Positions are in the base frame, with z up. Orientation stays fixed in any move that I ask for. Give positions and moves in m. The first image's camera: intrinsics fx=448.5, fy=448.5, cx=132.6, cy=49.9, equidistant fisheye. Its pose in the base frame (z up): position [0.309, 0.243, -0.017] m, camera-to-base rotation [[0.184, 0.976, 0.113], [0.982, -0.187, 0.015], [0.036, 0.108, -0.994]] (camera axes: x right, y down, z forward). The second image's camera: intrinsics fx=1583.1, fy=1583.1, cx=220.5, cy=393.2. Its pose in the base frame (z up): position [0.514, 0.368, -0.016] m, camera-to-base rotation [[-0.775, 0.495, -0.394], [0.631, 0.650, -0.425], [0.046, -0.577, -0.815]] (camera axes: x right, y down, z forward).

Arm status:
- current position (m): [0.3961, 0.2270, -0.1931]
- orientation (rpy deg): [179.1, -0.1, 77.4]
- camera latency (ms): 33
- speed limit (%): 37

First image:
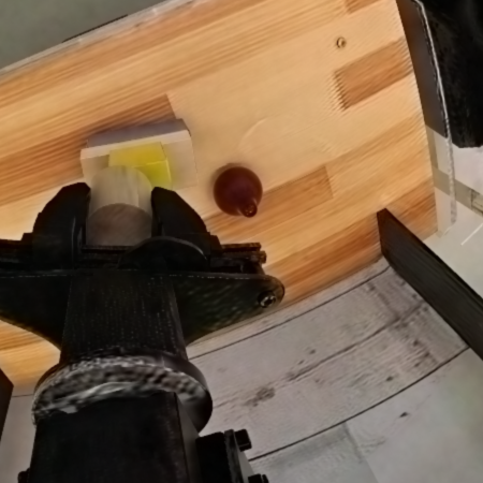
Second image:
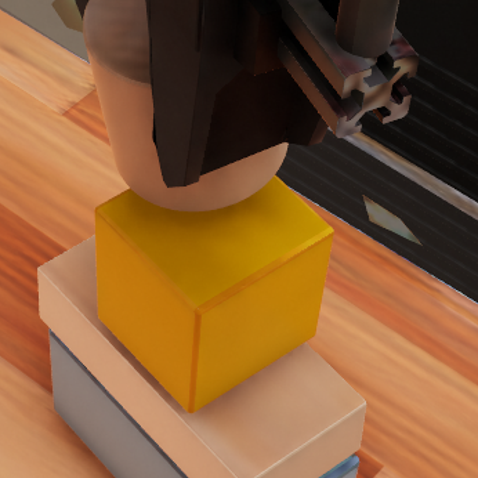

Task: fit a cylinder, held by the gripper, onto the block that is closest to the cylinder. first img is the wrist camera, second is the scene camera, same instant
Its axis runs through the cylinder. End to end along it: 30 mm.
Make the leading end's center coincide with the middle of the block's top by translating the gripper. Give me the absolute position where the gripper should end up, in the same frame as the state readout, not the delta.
[0.4014, 0.2374, -0.1985]
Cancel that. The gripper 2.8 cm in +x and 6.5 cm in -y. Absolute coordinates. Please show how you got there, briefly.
Now at [0.3961, 0.2270, -0.1931]
Move by [0.0280, -0.0650, 0.0000]
x: 0.3961 + 0.0280 = 0.4241
y: 0.2270 - 0.0650 = 0.1620
z: -0.1931 + 0.0000 = -0.1931
=> [0.4241, 0.1620, -0.1931]
